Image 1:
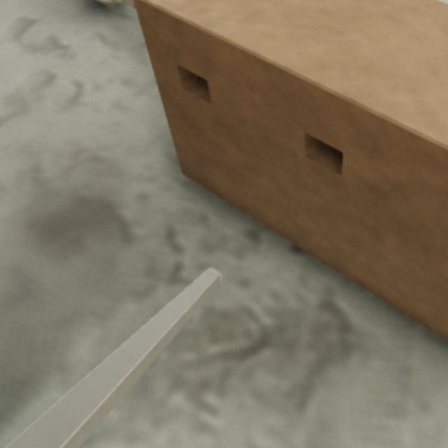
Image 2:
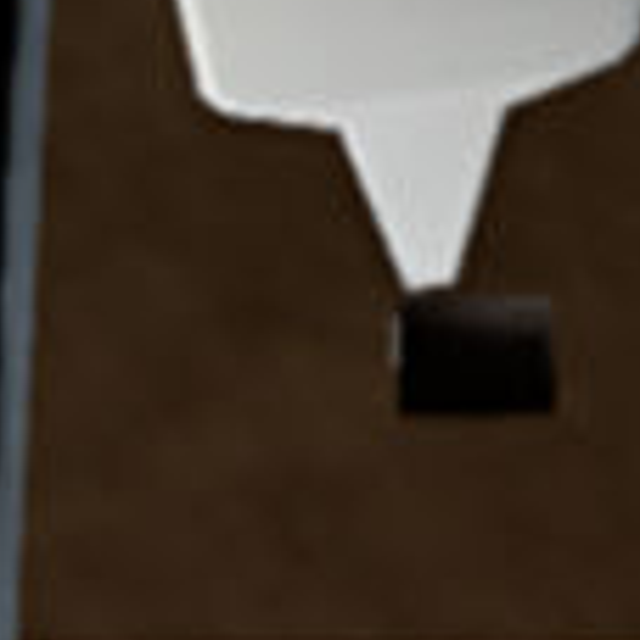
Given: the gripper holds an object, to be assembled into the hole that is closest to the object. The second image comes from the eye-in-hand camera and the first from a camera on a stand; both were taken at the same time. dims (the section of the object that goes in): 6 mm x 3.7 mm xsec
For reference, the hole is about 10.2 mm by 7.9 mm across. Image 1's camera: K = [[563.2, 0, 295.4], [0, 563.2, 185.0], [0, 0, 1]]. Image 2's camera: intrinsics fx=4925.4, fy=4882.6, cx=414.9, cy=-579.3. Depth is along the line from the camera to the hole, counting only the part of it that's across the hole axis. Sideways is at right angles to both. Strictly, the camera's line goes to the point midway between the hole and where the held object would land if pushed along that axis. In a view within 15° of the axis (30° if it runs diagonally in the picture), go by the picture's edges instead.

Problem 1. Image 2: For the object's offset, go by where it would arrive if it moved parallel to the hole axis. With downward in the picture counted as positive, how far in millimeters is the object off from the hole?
+4.8 mm

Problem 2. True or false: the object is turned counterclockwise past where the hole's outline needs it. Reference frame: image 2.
True

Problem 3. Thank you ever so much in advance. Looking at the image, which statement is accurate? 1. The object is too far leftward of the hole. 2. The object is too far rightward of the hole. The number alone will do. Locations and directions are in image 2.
1

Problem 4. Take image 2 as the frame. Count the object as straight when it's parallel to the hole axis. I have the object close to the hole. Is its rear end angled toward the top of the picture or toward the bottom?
Bottom

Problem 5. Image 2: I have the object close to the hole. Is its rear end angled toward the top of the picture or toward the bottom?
Bottom
